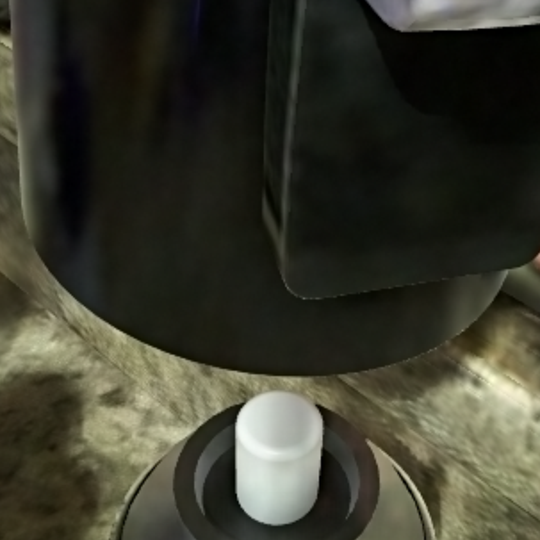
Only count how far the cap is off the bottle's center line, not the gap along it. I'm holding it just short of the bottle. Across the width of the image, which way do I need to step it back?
To the right.
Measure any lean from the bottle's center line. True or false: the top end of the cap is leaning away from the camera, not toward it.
True
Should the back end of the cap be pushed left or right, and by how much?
Left, 5°
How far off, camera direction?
2.5 mm too close to the camera.
